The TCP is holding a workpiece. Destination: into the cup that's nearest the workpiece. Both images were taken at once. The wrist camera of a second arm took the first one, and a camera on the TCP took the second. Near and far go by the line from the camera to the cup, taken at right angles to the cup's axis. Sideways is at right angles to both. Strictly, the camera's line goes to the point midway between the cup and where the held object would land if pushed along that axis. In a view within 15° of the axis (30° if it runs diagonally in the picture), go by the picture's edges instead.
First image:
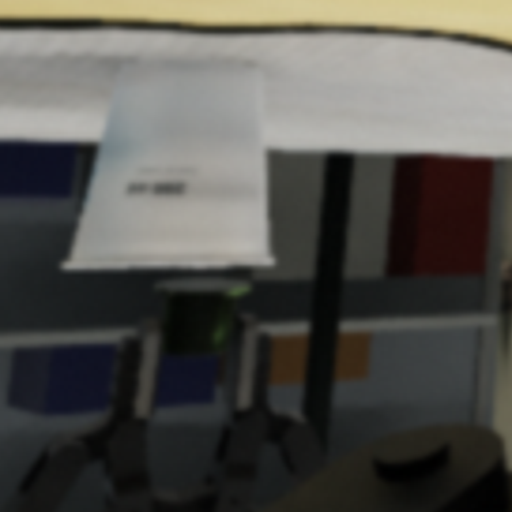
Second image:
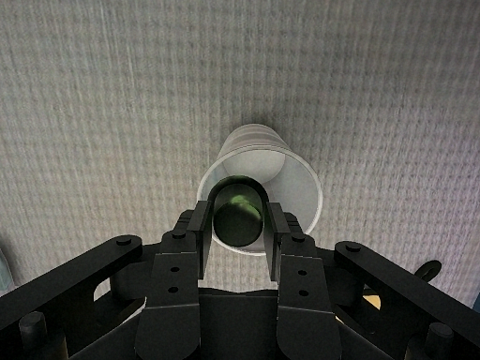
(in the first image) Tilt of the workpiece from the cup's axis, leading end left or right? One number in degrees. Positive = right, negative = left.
1
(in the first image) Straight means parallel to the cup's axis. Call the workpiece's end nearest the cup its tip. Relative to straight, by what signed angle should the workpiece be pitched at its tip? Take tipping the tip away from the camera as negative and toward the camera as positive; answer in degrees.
-10°
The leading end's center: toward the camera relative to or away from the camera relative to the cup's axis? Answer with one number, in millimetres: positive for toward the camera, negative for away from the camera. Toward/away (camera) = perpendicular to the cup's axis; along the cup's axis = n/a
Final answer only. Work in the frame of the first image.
-6.6
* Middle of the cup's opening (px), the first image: (172, 265)
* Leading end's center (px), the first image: (203, 284)
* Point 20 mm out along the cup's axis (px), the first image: (166, 313)
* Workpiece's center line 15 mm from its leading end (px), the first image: (198, 319)
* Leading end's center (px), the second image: (238, 205)
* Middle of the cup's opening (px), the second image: (259, 205)
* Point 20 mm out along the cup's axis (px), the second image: (262, 224)
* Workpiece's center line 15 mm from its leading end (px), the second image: (238, 215)
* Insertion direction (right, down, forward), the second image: [-0.01, -0.42, 0.91]
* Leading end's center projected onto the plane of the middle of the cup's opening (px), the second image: (238, 197)
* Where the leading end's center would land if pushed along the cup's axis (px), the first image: (205, 264)
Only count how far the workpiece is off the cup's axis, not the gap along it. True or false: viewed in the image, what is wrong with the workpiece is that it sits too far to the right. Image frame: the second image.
False
